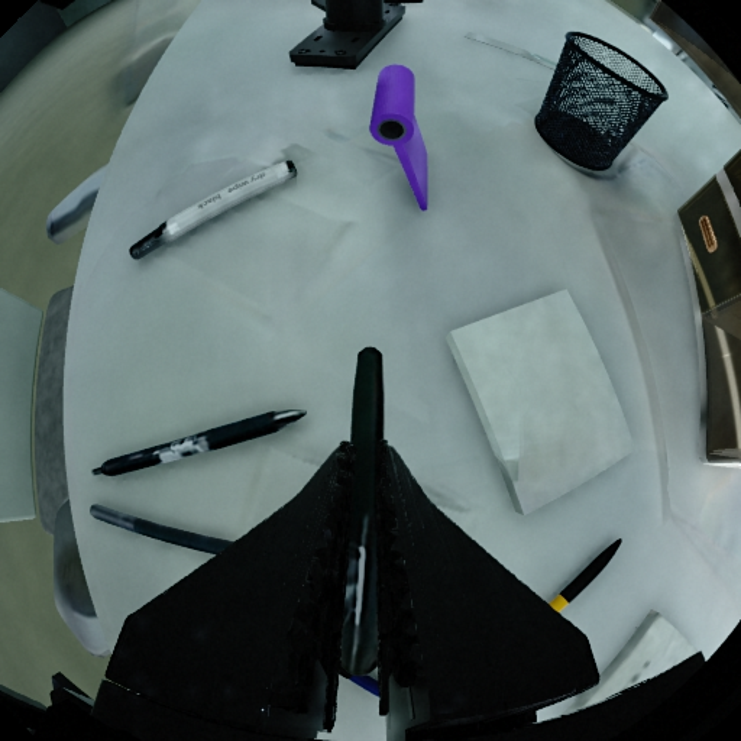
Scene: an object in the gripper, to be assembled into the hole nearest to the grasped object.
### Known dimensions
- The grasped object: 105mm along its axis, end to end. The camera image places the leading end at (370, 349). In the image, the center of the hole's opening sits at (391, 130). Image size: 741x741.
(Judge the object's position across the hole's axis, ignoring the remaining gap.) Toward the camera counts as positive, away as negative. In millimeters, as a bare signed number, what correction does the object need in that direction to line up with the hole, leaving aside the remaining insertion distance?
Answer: 3.3
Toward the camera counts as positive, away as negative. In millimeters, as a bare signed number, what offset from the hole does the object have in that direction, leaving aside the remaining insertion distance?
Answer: -3.3
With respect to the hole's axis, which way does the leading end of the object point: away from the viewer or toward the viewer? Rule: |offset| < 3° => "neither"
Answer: Away
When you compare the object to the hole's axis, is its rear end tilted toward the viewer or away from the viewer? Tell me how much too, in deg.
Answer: Toward, 9°
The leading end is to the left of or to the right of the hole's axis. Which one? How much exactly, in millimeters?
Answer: Left, 0.4 mm
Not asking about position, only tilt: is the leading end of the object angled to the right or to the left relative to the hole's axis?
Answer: Left
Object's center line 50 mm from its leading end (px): (366, 504)
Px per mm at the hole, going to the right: 2.1
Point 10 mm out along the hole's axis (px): (390, 142)
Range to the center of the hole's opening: 17.6 cm
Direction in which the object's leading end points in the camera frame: [0.02, -0.93, 0.37]
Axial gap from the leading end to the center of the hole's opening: 108.3 mm
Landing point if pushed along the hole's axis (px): (390, 135)
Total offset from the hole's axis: 3.3 mm
